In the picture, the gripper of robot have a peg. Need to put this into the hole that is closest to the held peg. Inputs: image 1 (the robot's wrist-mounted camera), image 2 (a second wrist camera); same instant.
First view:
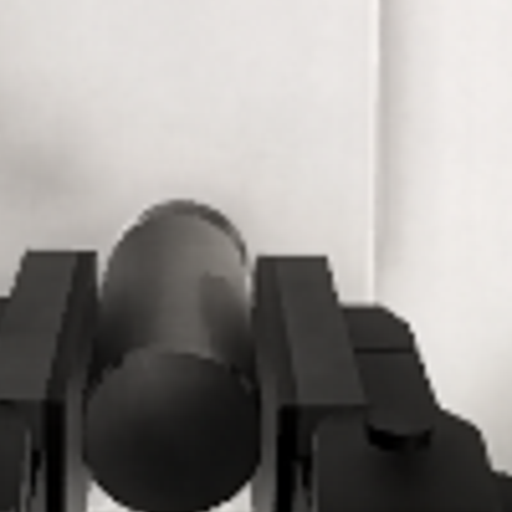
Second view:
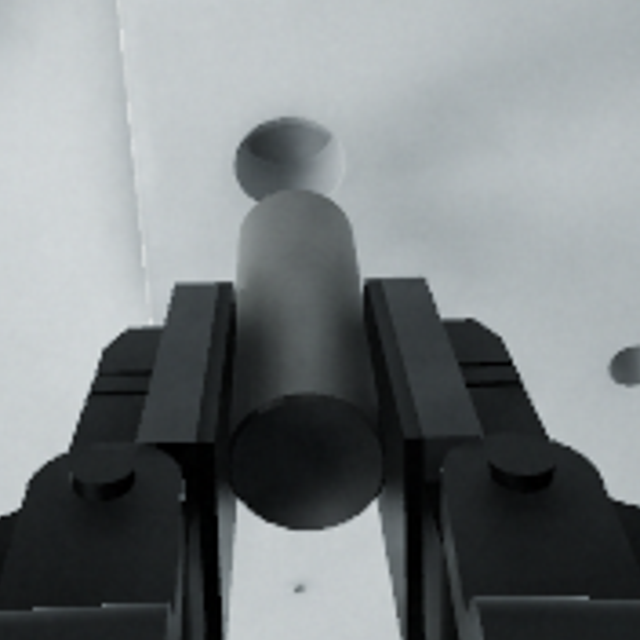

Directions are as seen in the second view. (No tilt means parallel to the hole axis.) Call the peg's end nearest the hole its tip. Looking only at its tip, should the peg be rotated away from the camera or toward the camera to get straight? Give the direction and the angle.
Toward the camera, 10°
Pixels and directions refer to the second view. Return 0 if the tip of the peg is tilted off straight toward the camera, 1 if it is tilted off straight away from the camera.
1
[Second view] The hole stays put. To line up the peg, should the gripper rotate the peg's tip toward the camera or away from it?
Rotate the tip 10° toward the camera.
